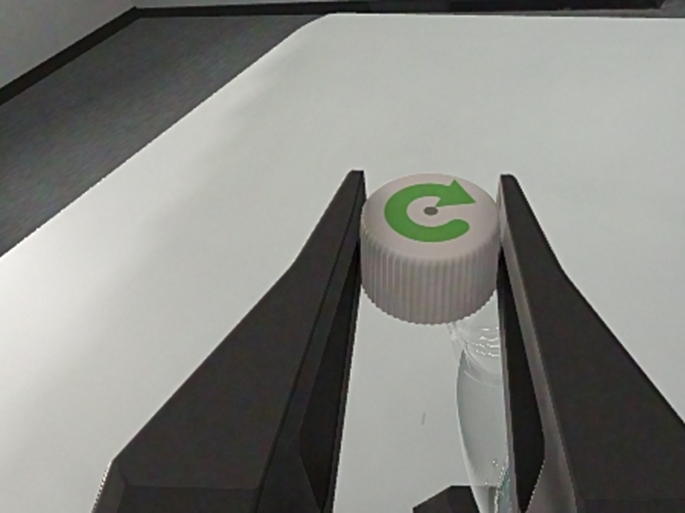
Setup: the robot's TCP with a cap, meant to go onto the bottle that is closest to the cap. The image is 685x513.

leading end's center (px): x=429, y=271
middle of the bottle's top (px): x=493, y=281
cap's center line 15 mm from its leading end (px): x=430, y=218
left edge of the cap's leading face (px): x=360, y=284
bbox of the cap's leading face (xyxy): [360, 226, 498, 325]
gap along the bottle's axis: 13.3 mm
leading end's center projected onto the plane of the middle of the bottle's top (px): x=448, y=309
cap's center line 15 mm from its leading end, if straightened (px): x=405, y=224

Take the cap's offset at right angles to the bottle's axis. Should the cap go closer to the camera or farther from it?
Farther

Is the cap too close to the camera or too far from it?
Too close

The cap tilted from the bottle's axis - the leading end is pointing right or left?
left

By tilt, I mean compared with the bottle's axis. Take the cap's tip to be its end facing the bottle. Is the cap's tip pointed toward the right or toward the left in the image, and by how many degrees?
Toward the left, 22°

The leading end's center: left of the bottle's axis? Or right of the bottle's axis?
left
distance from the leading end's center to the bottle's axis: 12.5 mm
